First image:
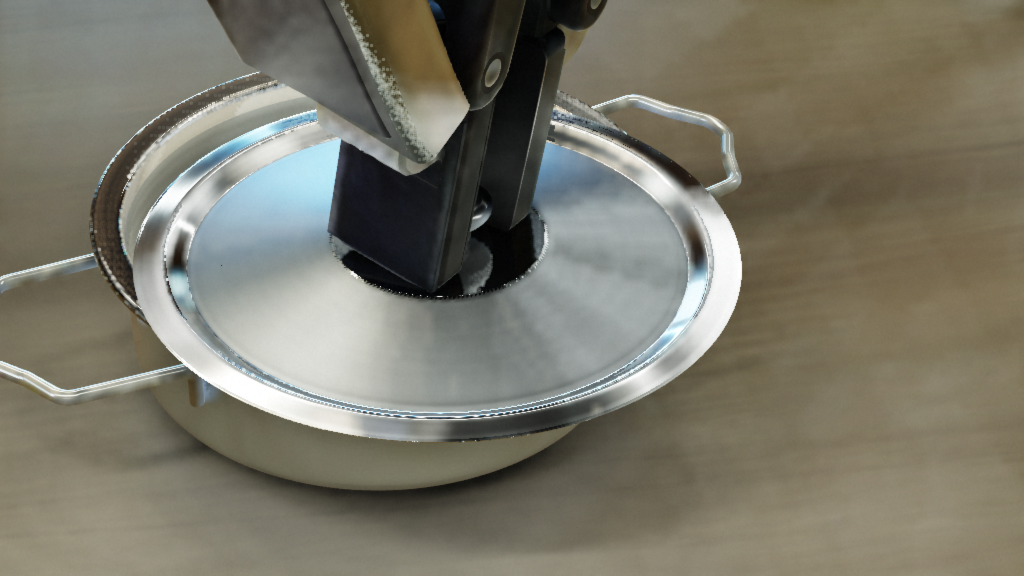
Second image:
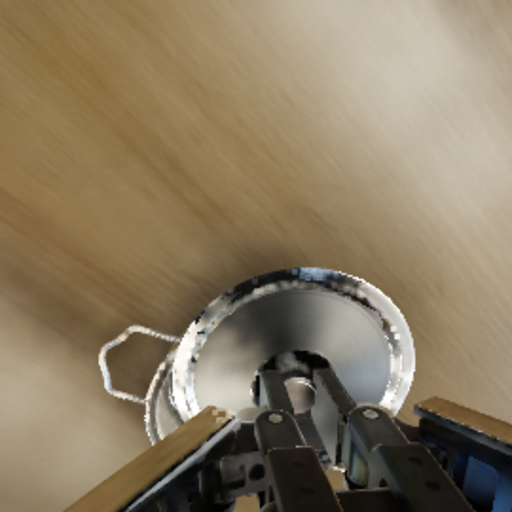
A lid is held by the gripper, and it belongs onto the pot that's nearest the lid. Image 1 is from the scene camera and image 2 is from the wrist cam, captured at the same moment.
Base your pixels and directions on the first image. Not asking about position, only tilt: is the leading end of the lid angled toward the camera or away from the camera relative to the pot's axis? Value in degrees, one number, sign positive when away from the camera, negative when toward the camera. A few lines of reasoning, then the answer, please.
If it were straight, the lid would be seen about 54° from end-on
It's seen about 55° from end-on
Its tail end leans 55 - 54 = 1° away from the camera, so its leading end points toward the camera
Answer: -1

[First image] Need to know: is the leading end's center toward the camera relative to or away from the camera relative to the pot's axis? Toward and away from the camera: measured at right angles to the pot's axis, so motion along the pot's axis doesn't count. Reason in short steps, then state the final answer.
The first image: leading end at (438, 257), pot at (381, 198)
The second image: leading end at (291, 381), pot at (257, 418)
Let g be the gap along the axis, d the offset away from the first image's camera, and s the offset to the right in the first image
s ≈ 9.7 mm
In the first image it looks -9.8 mm out along the axis: 0.83 g + 0.56 d - 0.01 s = -9.8
In the second image it looks 17.0 mm across the axis (right is positive): -0.9 d - 0.43 s = 17.0
Solving: g = 4.2 mm, d = -23.5 mm
Answer: Toward

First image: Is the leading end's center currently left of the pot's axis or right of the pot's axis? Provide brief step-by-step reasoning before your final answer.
Leading end at (438, 257), pot at (381, 198)
Gap along the axis ≈ 4.2 mm
Pushed straight on, it lands at (438, 278)
Its miss has a component of 57.2 px right
Scale that way ≈ 5.91 px/mm
Offset = 57.2 / 5.91 = 9.7 mm
Answer: Right

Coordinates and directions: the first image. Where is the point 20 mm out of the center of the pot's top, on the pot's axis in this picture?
(379, 99)

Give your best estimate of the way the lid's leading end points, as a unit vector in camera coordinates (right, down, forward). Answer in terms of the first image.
[-0.03, 0.81, 0.58]

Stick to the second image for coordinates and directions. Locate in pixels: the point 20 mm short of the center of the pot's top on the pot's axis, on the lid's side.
(263, 448)

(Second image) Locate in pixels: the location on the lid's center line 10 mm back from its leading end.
(296, 395)

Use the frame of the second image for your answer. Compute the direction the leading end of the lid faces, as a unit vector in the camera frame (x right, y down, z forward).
[-0.03, -0.52, 0.85]

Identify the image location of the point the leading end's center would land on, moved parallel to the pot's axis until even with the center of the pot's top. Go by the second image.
(290, 375)

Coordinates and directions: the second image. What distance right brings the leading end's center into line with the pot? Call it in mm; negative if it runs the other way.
-18.3
